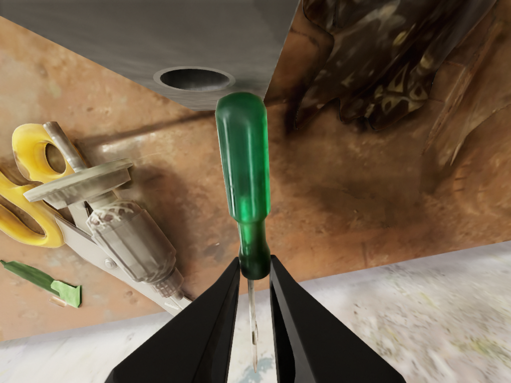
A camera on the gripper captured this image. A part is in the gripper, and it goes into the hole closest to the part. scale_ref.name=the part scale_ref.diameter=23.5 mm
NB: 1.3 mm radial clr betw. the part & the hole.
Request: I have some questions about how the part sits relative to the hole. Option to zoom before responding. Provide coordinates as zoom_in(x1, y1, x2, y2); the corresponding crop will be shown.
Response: zoom_in(60, 50, 280, 270)
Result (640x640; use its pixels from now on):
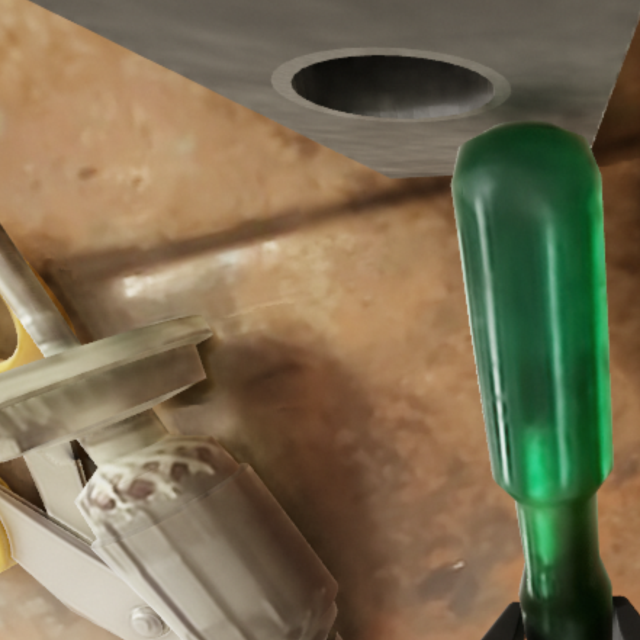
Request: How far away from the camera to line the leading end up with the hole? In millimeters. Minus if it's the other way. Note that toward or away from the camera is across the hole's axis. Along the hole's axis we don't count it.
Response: -4.8
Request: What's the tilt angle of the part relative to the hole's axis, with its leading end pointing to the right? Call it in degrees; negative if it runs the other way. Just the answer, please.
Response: -1
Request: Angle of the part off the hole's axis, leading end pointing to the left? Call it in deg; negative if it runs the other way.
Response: 1
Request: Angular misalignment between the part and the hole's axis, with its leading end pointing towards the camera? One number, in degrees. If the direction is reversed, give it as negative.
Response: 1
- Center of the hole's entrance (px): [398, 92]
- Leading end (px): [521, 125]
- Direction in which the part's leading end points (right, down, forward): [-0.07, -0.95, -0.31]
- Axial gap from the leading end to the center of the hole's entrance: 3.1 mm
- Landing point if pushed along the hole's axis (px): [519, 102]
